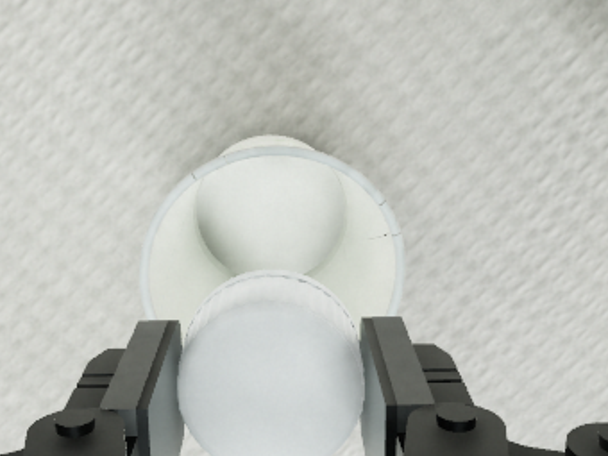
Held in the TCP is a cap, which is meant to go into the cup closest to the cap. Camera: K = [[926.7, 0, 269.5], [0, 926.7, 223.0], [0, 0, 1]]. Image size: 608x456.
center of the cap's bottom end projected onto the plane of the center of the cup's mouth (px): (269, 232)
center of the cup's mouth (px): (275, 281)
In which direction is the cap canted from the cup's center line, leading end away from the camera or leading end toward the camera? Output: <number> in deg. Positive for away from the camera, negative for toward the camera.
2
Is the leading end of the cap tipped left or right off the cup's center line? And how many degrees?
right, 1°
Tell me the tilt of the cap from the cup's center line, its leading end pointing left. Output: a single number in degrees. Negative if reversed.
-1
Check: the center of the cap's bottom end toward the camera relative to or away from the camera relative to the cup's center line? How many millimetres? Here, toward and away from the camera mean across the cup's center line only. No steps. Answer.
toward, 14 mm
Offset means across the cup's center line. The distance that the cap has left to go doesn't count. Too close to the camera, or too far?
Too close.
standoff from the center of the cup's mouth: 80 mm
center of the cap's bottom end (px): (272, 353)
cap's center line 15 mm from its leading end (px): (270, 385)
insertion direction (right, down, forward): [-0.01, -0.27, 0.96]
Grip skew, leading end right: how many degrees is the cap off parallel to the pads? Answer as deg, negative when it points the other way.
0
